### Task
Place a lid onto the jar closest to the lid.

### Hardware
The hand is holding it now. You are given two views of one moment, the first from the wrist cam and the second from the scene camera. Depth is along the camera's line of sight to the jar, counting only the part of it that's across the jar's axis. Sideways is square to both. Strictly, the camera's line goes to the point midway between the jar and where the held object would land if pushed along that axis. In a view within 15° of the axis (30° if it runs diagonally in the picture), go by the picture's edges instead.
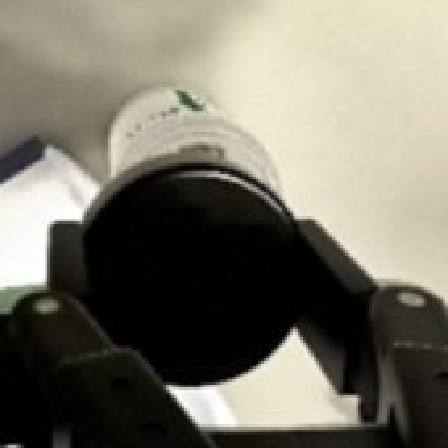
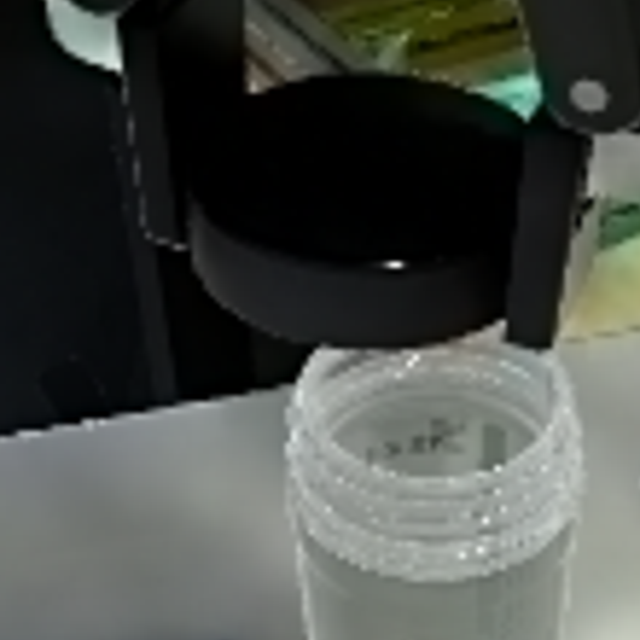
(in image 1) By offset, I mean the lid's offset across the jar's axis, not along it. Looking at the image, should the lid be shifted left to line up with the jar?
No
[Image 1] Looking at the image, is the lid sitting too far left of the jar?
Yes
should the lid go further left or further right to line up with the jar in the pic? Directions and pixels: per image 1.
further right
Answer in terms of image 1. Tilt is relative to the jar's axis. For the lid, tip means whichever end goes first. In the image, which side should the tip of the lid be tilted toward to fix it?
Right
